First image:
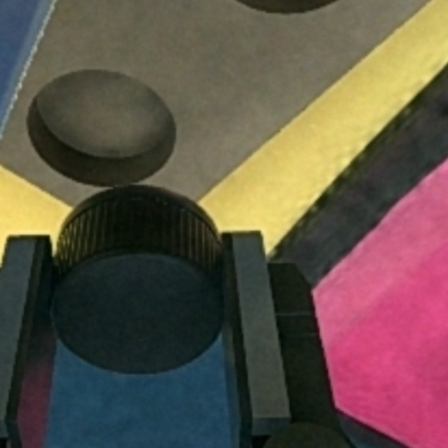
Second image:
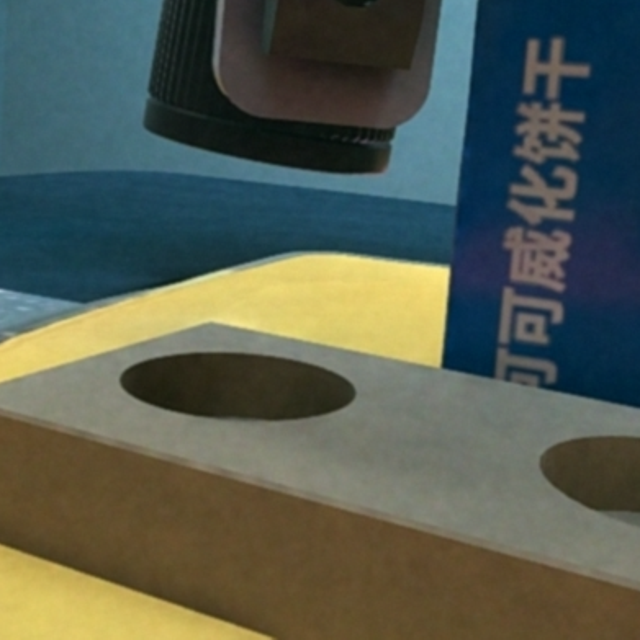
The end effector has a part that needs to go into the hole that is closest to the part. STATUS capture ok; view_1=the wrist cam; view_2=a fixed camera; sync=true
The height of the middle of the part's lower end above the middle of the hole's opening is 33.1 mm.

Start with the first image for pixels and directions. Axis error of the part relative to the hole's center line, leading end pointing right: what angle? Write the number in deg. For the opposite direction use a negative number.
-3.0

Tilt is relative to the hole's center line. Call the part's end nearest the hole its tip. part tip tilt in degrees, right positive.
-3.0

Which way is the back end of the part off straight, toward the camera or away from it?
Toward the camera, by 5.8°.

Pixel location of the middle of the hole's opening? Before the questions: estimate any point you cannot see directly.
[101, 131]

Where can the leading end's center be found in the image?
[139, 249]

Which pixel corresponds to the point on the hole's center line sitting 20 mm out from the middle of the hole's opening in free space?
[88, 195]

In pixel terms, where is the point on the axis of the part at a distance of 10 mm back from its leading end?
[137, 287]

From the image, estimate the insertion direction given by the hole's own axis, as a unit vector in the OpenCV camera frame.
[0.09, -0.60, 0.79]

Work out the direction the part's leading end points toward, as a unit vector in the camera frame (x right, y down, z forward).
[0.02, -0.53, 0.85]

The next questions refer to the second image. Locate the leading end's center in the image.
[266, 149]

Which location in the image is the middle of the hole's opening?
[239, 382]

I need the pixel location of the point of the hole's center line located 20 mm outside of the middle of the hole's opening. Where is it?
[250, 240]

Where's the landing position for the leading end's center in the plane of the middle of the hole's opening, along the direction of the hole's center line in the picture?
[245, 408]

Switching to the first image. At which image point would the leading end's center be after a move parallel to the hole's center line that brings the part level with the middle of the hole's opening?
[153, 135]

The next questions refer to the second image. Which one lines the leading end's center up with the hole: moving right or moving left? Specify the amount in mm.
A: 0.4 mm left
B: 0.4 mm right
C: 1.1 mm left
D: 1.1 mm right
C

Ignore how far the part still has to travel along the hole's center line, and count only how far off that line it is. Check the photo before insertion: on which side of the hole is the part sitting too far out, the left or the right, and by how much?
The right, 1.1 mm
